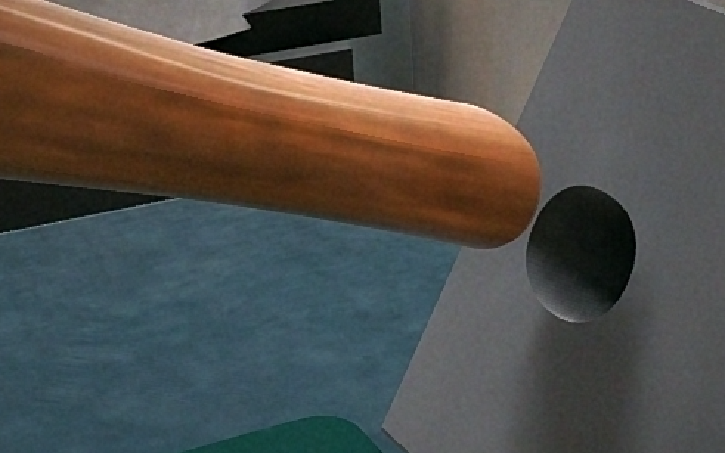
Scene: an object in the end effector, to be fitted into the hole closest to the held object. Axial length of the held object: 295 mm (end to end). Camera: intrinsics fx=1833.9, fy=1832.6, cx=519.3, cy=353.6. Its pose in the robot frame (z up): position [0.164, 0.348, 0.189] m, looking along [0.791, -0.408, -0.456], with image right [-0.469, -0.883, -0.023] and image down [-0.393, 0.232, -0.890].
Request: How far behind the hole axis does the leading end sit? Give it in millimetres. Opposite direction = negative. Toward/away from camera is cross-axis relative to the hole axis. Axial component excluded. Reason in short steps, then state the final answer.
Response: Leading end at (477, 177), hole at (578, 253)
Gap along the axis ≈ 25.7 mm
Pushed straight in, it lands at (605, 227)
Its miss has a component of 16.3 px toward the viewer
Scale that way ≈ 3.75 px/mm
Offset = 16.3 / 3.75 = 4.3 mm
So: -4.3
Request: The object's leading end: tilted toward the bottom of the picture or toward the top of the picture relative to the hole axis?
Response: up
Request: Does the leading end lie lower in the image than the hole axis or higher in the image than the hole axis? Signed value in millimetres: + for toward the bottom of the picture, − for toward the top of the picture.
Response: -5.4
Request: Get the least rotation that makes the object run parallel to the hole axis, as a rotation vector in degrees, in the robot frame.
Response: [5, 8, -14]
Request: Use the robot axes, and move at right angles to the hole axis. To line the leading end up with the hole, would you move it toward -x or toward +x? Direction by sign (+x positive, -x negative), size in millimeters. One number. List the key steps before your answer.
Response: Move toward the bottom of the picture ≈ 5.4 mm, along [-0.14, 0.50, -0.85]
Move away from the viewer ≈ 4.4 mm, along [0.99, 0.07, -0.12]
x: 5.4 × -0.14 + 4.4 × 0.99 = 3.6 mm
So: +3.6
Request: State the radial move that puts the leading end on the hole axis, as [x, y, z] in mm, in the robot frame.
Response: [3.5, 3.0, -5.2]
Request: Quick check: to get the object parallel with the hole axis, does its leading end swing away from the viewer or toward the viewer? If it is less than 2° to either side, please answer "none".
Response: toward
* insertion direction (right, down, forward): [0.77, 0.25, 0.58]
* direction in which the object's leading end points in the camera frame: [0.64, 0.05, 0.76]
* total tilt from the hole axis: 17°
